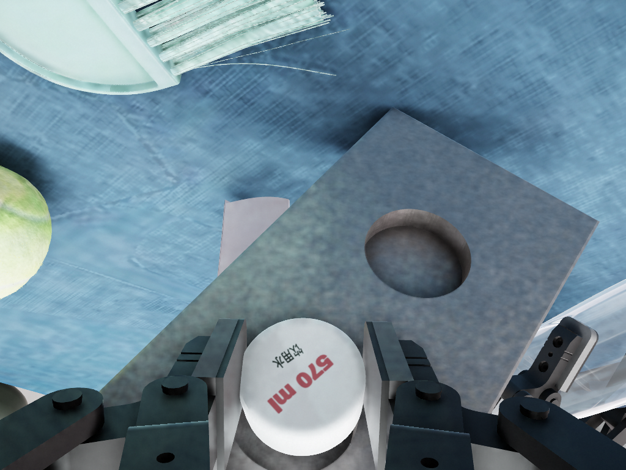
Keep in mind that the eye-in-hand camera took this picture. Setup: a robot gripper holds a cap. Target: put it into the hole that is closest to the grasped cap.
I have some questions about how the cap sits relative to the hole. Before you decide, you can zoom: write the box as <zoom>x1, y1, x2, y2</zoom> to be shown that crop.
<zoom>100, 190, 380, 470</zoom>
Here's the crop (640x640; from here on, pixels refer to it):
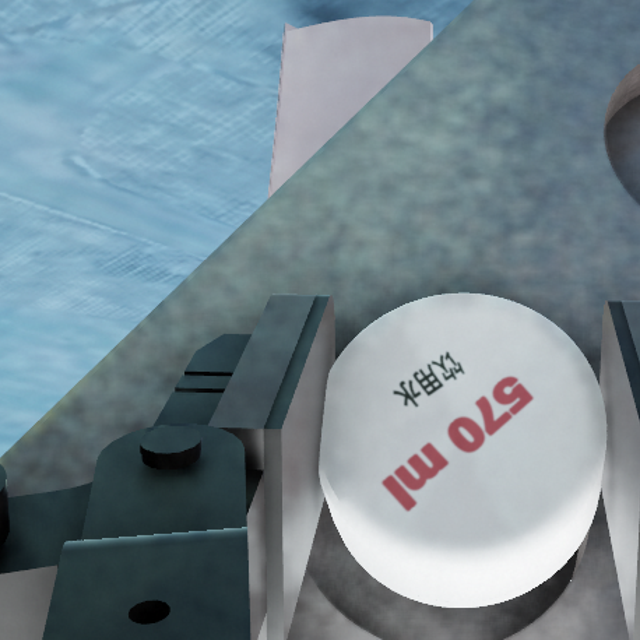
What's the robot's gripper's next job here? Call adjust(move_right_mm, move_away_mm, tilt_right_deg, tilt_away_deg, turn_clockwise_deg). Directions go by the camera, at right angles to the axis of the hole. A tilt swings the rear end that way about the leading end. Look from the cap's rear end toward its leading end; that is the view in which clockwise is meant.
adjust(-2.1, -1.2, 7, 1, 0)
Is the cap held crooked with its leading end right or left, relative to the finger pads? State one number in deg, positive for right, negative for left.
2
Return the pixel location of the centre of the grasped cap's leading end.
[464, 474]
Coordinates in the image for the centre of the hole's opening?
[442, 496]
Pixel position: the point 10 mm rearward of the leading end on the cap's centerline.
[460, 443]
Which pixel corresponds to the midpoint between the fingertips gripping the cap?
[466, 398]
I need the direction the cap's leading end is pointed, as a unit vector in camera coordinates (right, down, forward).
[0.03, 0.58, 0.81]
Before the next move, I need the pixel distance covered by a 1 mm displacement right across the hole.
8.1
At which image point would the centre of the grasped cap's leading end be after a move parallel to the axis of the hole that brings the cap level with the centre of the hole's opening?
[461, 490]
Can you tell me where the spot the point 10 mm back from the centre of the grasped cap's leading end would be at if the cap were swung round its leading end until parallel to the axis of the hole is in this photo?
[471, 443]
